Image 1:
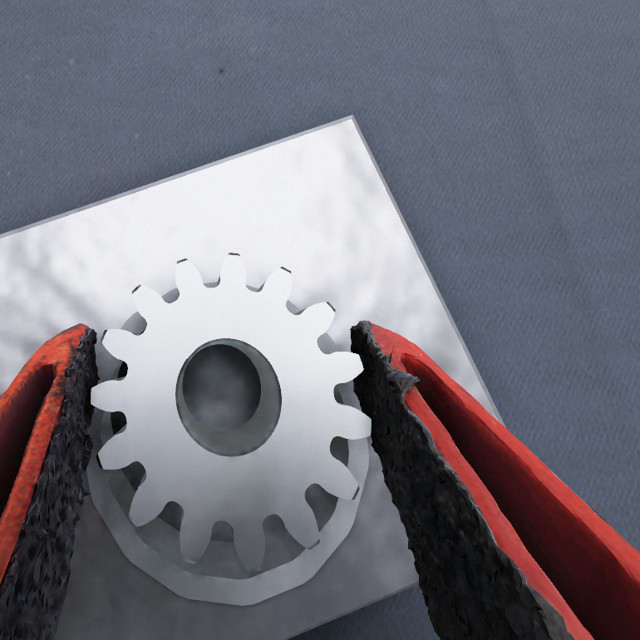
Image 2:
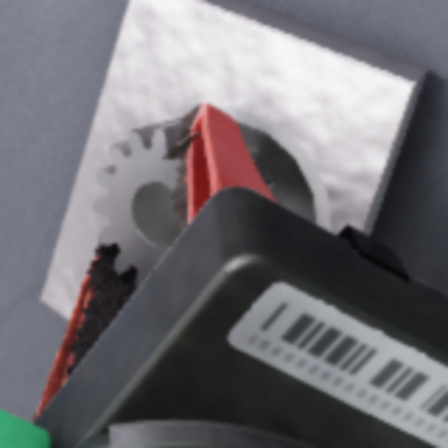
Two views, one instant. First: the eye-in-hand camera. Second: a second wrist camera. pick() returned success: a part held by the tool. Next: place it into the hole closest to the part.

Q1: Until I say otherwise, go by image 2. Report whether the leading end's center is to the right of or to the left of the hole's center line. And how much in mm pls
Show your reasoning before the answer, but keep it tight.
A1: Leading end at [206, 190], hole at [231, 207]
Gap along the axis ≈ 3.0 mm
Pushed straight in, it lands at [210, 187]
Its miss has a component of 21.8 px to the left
Scale that way ≈ 3.3 px/mm
Offset = 21.8 / 3.3 = 6.6 mm
=> 6.6 mm left
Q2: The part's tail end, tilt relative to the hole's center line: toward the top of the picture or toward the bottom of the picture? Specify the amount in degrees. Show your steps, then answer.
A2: Leading end at [206, 190]
20 mm back along its center line: [168, 208]
If it were straight, that would be at [174, 212]
The difference has a component of 2.6 px toward the top of the picture
At about 3.99 px/mm, that's 2.6 / 3.99 = 0.7 mm
Its tail end leans asin(0.7 / 20) = 2° that way, so its leading end points toward the bottom of the picture
=> 2 degrees up
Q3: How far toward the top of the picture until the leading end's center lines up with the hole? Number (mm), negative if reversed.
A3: -4.5
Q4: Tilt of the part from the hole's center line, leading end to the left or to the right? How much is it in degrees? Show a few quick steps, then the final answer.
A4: Leading end at [206, 190]
20 mm back along its center line: [168, 208]
If it were straight, that would be at [174, 212]
The difference has a component of 6.8 px to the left
At about 3.54 px/mm, that's 6.8 / 3.54 = 1.9 mm
Its tail end leans asin(1.9 / 20) = 5° that way, so its leading end points to the right
=> 5 degrees right
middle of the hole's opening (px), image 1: [223, 429]
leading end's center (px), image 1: [221, 386]
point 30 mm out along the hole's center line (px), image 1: [241, 479]
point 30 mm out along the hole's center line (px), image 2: [186, 246]
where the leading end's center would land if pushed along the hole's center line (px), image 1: [220, 384]
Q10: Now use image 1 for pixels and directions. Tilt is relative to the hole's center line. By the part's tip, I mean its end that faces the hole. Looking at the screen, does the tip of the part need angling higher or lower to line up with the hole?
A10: Higher
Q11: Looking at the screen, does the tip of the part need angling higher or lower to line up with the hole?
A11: Higher
